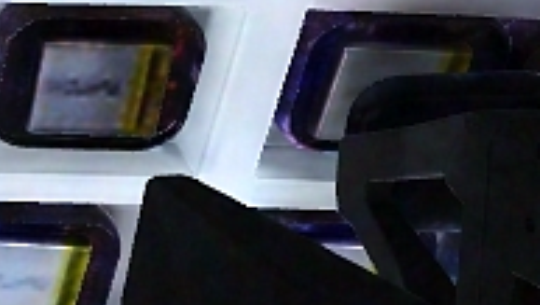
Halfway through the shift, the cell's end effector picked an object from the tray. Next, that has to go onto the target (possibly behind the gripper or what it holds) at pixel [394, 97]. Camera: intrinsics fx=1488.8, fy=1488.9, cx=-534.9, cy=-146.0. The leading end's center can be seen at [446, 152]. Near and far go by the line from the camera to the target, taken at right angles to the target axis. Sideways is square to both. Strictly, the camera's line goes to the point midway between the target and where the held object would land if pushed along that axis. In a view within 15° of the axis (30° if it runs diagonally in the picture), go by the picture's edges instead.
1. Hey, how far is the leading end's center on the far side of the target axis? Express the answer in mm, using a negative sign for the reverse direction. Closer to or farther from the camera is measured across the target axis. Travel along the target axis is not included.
5

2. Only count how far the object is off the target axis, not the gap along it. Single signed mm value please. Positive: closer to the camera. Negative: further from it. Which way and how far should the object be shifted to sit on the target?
5

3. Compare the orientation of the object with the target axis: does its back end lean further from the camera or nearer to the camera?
nearer

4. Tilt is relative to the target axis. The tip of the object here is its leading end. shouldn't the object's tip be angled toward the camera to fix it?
yes

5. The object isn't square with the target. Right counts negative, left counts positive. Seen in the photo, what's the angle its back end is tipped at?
-8°

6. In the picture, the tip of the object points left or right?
left

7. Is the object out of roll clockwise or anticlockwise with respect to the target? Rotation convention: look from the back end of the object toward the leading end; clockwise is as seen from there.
anticlockwise

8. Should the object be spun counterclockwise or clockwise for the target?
Clockwise

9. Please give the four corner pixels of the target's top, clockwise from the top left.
[346, 47], [478, 51], [440, 146], [314, 142]

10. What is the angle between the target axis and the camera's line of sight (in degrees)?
46°

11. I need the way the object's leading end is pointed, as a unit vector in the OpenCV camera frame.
[0.00, -0.28, 0.96]

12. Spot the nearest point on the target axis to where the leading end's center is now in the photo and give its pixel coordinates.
[432, 140]

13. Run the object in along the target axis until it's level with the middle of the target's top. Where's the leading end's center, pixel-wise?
[408, 109]
